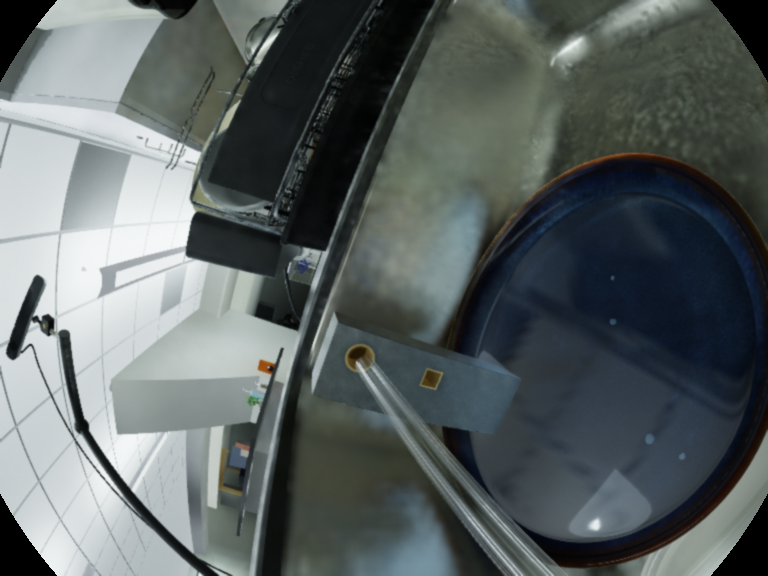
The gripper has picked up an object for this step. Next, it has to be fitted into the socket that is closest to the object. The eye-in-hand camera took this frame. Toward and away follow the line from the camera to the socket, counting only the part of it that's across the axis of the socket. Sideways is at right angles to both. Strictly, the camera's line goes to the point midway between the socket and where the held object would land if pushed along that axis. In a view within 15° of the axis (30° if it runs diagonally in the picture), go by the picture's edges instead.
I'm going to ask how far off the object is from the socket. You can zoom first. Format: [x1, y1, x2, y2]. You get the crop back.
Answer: [300, 310, 400, 410]
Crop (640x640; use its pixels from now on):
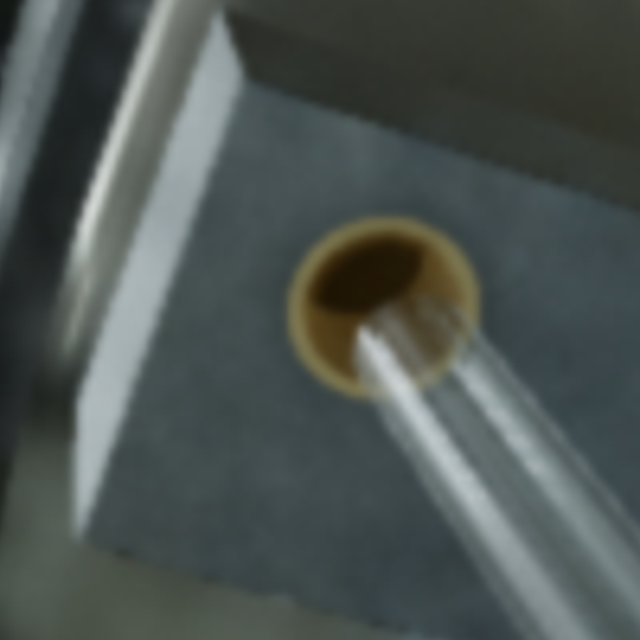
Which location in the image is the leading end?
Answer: (413, 349)
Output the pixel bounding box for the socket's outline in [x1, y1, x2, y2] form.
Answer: [303, 232, 463, 384]
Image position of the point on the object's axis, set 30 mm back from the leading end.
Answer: (581, 582)
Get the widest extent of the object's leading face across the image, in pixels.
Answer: 123 px
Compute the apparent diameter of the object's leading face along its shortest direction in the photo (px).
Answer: 106 px
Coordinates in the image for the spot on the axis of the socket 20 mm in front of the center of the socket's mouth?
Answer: (429, 408)
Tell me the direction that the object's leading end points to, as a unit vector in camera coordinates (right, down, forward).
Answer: [-0.34, -0.17, 0.93]
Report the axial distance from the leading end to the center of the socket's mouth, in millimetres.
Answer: 17.7 mm
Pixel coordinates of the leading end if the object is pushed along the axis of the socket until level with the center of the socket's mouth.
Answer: (375, 268)
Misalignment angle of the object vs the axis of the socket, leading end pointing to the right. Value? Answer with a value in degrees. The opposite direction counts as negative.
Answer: -5
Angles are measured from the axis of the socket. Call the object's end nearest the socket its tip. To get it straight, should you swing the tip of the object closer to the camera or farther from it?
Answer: farther
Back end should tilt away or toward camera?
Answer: toward
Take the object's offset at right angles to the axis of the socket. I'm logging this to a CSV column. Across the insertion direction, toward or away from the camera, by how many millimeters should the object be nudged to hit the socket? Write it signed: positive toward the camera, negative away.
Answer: -3.2
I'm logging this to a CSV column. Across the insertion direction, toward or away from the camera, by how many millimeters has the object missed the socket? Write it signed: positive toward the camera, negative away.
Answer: 3.2
